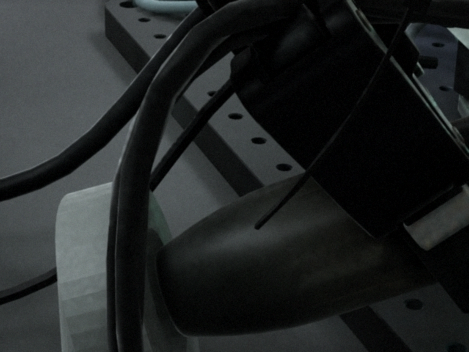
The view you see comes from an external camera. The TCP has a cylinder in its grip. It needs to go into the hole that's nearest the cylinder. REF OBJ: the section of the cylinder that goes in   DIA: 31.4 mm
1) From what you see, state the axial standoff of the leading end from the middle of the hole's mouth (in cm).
0.12
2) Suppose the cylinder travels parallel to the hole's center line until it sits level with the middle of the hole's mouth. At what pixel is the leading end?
(165, 295)
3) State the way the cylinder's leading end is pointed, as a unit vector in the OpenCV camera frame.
[-0.94, 0.32, 0.11]
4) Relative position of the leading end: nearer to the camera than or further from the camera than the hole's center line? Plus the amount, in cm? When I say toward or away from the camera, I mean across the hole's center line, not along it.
0.26 cm nearer
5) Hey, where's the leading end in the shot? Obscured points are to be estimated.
(169, 294)
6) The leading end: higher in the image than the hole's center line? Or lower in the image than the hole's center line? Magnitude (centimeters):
0.05 cm lower
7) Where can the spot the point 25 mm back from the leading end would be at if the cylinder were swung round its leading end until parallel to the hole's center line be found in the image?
(257, 271)
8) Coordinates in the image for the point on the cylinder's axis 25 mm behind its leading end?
(255, 265)
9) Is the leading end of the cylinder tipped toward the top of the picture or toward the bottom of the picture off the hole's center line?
Down
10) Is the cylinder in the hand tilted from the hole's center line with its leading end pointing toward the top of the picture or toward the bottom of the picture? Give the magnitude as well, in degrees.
4.0° down
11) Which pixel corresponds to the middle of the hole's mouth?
(166, 293)
